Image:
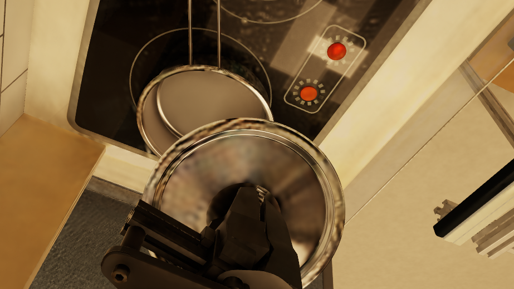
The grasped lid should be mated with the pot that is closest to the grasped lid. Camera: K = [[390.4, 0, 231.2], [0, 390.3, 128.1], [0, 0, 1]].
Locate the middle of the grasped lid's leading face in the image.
(243, 215)
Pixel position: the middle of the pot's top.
(204, 127)
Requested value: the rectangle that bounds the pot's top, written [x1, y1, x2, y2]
[135, 65, 274, 178]
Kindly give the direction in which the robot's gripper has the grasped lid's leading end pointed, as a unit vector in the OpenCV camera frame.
[-0.02, -0.21, 0.98]
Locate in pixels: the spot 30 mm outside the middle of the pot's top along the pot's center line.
(196, 156)
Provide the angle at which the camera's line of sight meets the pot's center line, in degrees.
39°
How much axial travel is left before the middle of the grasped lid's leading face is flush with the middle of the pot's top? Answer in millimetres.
88 mm
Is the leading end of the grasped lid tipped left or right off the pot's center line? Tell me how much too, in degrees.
left, 3°
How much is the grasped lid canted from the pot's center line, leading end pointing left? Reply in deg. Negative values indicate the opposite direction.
3
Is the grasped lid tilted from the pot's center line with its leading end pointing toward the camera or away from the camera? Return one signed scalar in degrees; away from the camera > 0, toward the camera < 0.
26
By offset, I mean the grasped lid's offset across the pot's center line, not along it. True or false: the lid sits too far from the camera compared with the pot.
False
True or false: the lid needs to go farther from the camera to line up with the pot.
True
